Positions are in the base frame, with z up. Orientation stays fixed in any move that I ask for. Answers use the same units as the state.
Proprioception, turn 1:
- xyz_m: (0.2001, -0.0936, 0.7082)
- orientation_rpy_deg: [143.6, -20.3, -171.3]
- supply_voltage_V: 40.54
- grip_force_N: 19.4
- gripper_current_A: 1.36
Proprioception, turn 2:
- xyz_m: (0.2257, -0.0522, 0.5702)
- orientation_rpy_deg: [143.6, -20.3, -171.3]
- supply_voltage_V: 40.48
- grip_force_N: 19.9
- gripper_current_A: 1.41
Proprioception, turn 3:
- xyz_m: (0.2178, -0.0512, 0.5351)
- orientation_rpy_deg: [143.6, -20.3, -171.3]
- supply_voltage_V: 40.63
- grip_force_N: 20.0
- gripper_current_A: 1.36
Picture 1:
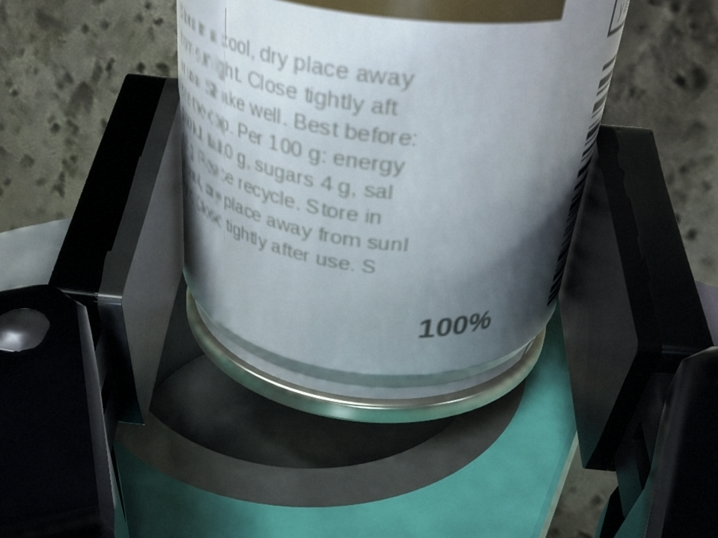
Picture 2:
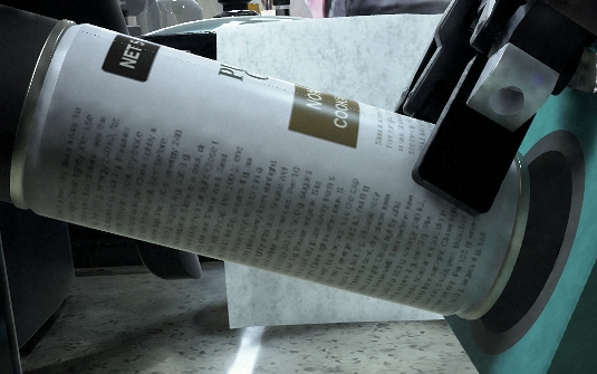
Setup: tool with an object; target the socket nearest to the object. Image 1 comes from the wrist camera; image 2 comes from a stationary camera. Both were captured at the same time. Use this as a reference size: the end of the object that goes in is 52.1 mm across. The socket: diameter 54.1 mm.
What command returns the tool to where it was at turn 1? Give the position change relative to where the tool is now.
(-0.0177, -0.0424, 0.1731)
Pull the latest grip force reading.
20.0 N
